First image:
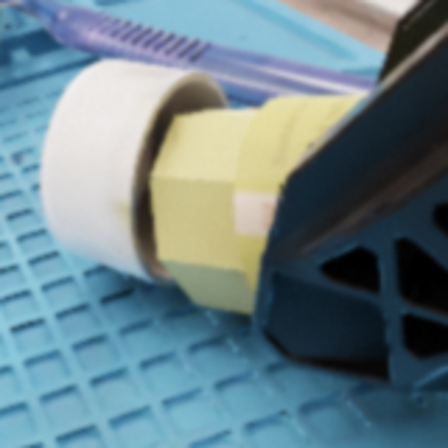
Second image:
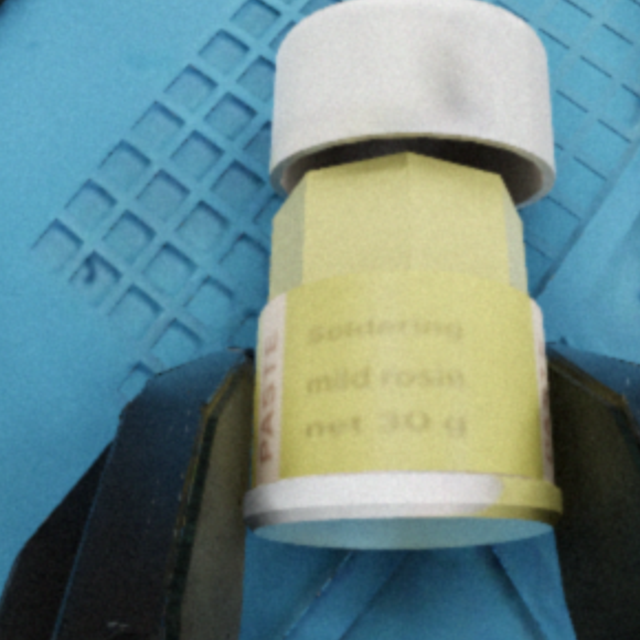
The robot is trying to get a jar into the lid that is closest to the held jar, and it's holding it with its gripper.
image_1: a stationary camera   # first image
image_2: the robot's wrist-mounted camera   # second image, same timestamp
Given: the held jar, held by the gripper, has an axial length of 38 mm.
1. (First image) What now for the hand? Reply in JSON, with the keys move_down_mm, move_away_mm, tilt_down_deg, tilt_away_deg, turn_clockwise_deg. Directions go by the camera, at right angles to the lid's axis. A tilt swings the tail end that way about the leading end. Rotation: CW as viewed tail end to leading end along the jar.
{"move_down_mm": -3.0, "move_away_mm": -0.4, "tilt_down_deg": 10, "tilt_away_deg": 7, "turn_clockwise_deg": 0}

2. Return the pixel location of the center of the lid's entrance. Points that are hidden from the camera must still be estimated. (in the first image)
[187, 178]

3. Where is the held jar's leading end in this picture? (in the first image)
[205, 202]

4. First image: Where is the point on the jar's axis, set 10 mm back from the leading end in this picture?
[264, 207]

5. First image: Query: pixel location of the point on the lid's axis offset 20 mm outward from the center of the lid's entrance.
[314, 210]

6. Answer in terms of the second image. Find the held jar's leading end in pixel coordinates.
[398, 219]

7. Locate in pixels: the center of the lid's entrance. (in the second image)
[412, 185]

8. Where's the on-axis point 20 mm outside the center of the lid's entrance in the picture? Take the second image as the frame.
[412, 350]

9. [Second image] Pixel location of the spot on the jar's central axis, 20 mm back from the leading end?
[401, 375]

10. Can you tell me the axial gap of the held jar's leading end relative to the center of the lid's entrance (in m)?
0.003 m

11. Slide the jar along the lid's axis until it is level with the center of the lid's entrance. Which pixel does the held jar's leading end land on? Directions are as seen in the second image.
[398, 192]

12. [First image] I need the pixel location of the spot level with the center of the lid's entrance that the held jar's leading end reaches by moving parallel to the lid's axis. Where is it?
[184, 197]
